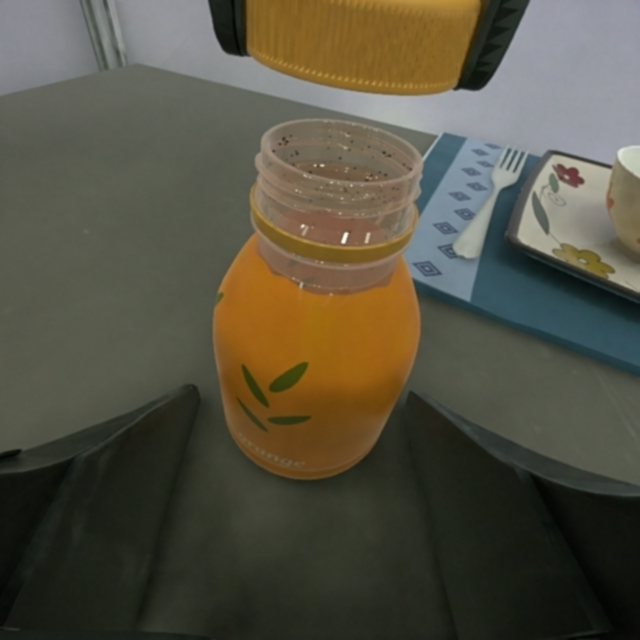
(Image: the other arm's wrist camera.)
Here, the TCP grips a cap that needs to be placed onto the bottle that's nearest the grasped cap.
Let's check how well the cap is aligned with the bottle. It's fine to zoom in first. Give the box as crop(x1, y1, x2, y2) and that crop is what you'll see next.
crop(160, 0, 460, 300)
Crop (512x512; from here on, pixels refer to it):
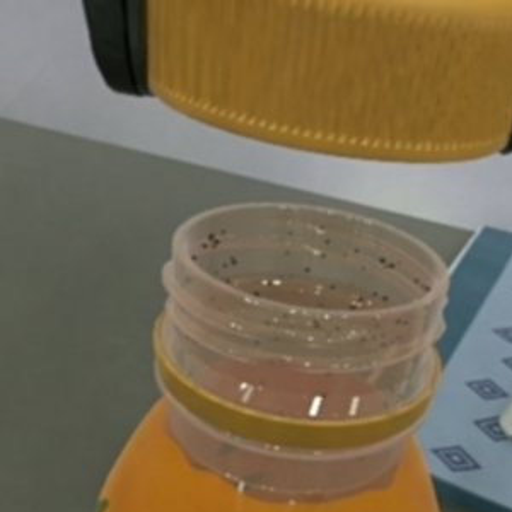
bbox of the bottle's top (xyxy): [173, 202, 450, 315]
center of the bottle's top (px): [312, 251]
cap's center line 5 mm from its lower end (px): [338, 49]
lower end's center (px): [330, 105]
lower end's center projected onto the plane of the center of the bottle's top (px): [311, 235]
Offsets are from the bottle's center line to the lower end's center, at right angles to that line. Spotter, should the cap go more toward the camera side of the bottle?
Yes
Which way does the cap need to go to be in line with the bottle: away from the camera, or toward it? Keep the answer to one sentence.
It needs to go toward the camera.
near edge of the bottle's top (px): [303, 313]
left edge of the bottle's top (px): [174, 230]
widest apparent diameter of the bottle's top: 281 px
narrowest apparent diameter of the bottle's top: 107 px
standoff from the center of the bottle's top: 14 mm
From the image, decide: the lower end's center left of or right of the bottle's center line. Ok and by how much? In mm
0 mm
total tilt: 1 degree
